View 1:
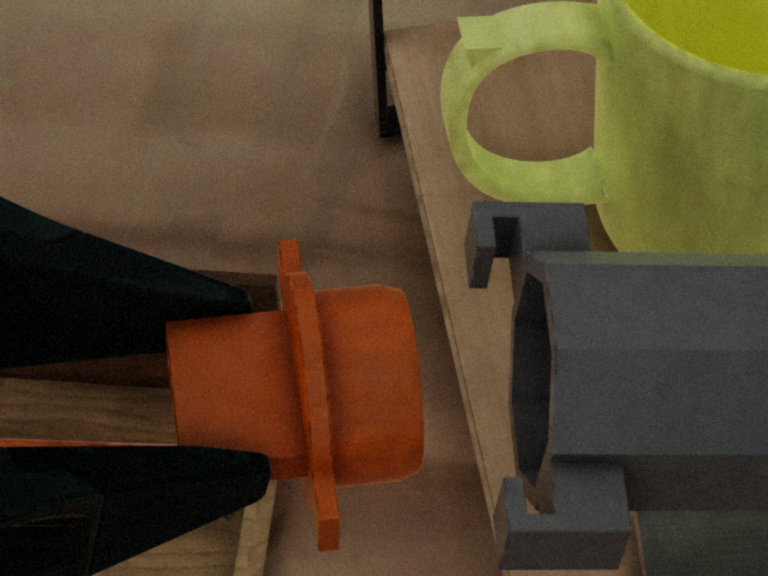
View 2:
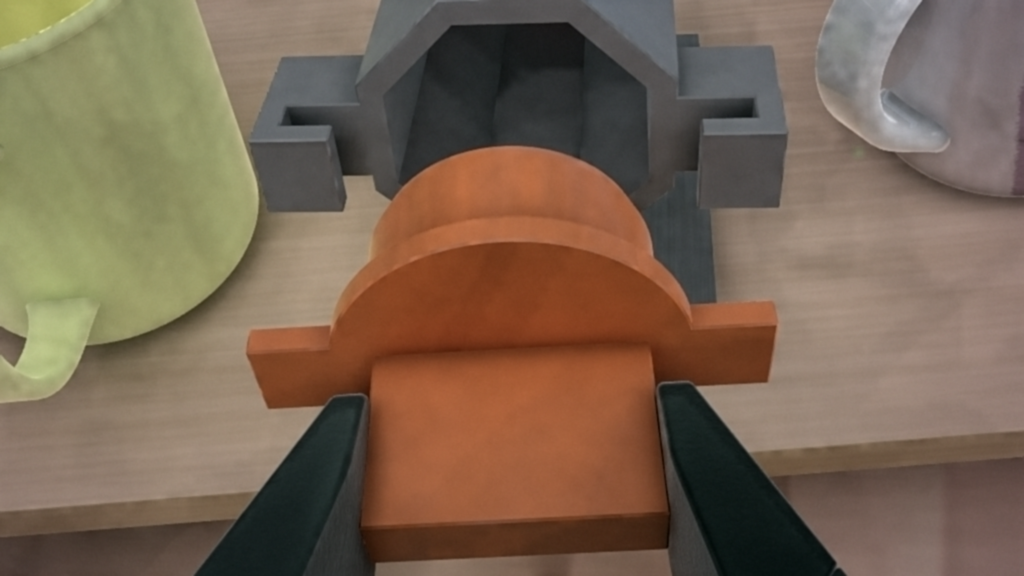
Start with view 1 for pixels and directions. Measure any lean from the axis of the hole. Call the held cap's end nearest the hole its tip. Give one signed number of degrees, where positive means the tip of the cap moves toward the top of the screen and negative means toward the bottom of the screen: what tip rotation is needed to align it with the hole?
-6.2
